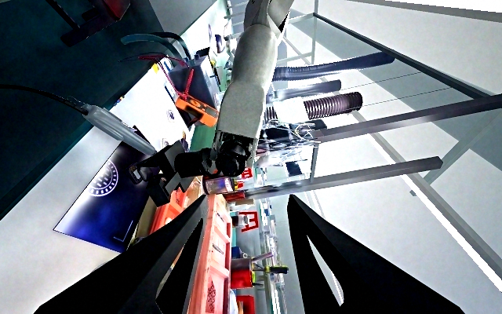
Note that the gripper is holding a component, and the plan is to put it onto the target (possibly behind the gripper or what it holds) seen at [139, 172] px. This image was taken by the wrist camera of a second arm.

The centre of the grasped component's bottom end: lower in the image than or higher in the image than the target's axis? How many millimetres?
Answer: Can't tell exactly from this view: probably between 4.0 mm higher and 7.0 mm lower. A closer look or another angle would help.

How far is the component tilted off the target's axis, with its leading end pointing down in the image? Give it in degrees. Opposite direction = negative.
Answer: -1

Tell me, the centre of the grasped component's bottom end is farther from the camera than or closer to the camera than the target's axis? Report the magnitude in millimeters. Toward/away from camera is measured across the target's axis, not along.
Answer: Can't tell exactly from this view: somewhere between 6.0 mm closer and 7.0 mm farther. A closer look or another angle would help.

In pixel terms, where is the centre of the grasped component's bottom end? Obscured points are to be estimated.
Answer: (145,171)

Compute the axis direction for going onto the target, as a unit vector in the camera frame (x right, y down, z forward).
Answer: [-0.98, 0.19, 0.10]

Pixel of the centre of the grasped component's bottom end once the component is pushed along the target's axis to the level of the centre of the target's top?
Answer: (140,172)
